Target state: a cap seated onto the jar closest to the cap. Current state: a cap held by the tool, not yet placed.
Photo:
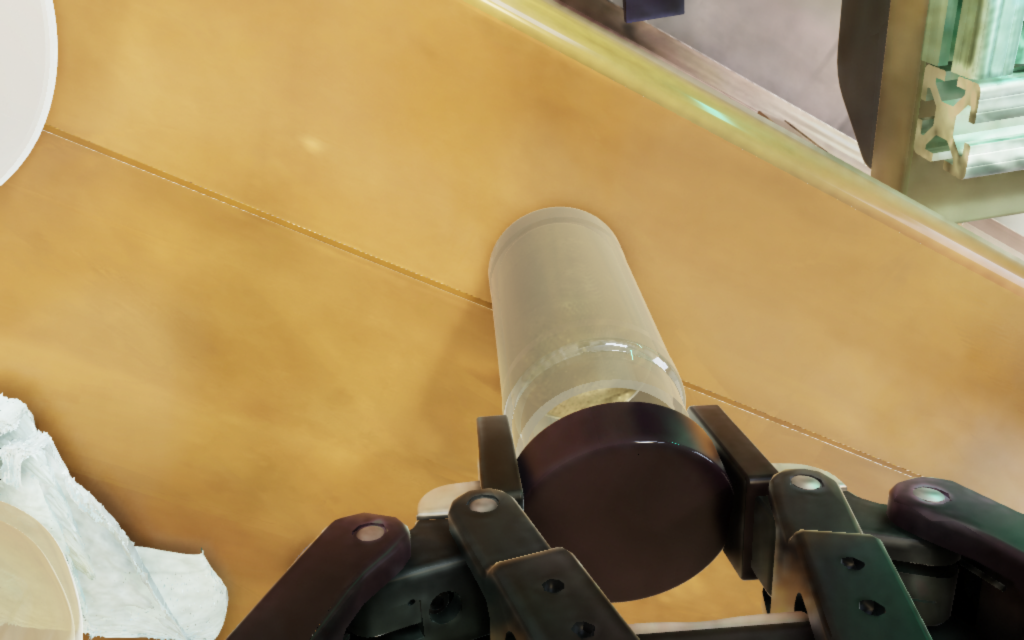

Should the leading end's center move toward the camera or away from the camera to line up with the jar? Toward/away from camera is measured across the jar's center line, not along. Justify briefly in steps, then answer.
Leading end at (613, 485), jar at (605, 452)
Gap along the axis ≈ 7.3 mm
Pushed straight on, it lands at (606, 461)
Its miss has a component of 9.2 px away from the camera
Scale that way ≈ 3.46 px/mm
Offset = 9.2 / 3.46 = 2.7 mm
Answer: toward
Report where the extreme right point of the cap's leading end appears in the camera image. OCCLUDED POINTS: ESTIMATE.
(718, 458)
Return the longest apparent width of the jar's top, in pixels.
182
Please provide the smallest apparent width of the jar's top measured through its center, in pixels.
134
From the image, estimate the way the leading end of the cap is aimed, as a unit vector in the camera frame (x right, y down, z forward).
[-0.08, -0.52, 0.85]
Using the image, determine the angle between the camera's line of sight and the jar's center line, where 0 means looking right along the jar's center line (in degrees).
43
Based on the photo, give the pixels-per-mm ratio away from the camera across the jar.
3.5
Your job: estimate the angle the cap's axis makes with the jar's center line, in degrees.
0
